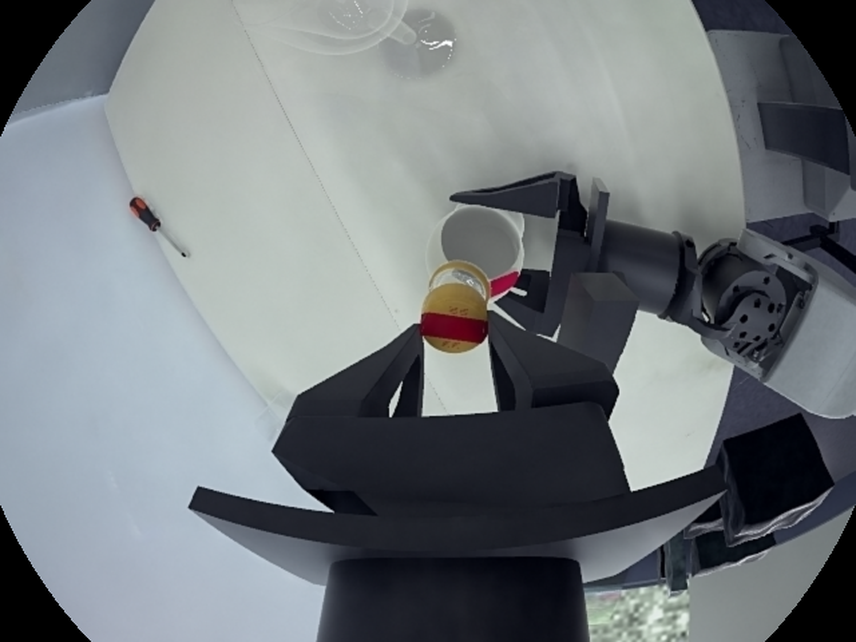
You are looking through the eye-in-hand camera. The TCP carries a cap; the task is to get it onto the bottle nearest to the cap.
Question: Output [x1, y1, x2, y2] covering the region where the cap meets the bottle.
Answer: [380, 230, 520, 370]
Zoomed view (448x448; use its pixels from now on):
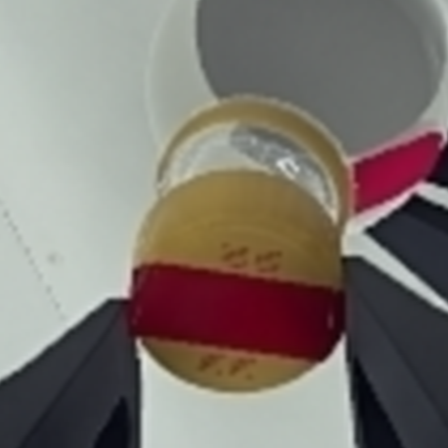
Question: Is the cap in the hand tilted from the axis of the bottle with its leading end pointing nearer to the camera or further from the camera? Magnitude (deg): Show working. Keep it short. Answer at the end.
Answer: Leading end at (238, 261)
10 mm back along its center line: (238, 301)
If it were straight, that would be at (222, 300)
The difference has a component of 4.1 px nearer to the camera
At about 6.0 px/mm, that's 4.1 / 6.0 = 0.7 mm
Its tail end leans asin(0.7 / 10) = 4° that way, so its leading end points further from the camera
Answer: further, 4°
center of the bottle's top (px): (232, 242)
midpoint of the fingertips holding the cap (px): (237, 316)
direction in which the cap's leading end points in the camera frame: [0.06, -0.56, 0.82]
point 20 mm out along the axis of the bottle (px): (198, 320)
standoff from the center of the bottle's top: 5.5 mm
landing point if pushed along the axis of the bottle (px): (246, 241)
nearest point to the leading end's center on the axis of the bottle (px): (223, 262)
